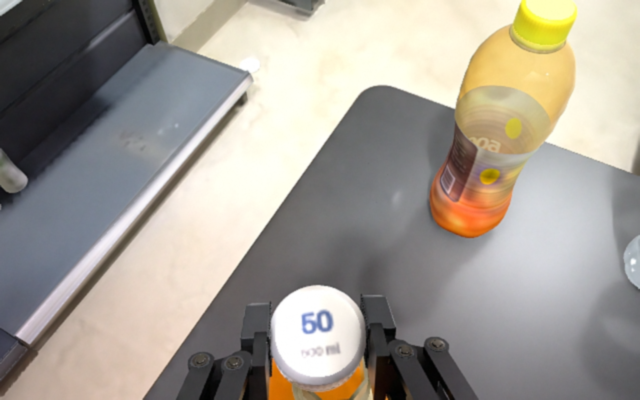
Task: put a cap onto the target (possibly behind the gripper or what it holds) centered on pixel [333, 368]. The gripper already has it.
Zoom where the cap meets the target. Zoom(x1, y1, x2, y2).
zoom(230, 230, 400, 400)
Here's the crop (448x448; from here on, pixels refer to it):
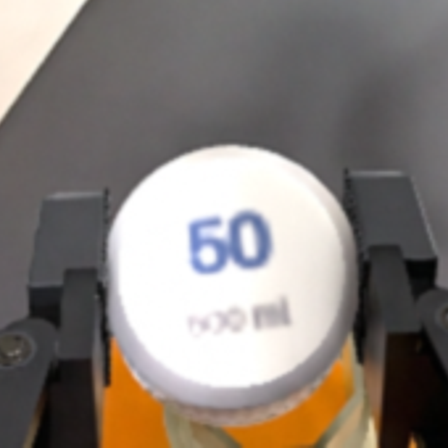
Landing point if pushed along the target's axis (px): (232, 325)
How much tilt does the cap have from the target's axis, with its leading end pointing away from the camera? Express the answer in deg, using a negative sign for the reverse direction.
7.3
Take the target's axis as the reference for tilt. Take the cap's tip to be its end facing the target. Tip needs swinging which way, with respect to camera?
Toward the camera.
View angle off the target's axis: 14.9°
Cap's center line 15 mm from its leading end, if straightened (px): (228, 262)
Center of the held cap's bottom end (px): (230, 300)
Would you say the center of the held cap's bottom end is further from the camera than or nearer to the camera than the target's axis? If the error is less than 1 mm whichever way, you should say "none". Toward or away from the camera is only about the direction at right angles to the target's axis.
Further
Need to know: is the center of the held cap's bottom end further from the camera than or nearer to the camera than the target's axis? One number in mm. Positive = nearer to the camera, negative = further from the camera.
-6
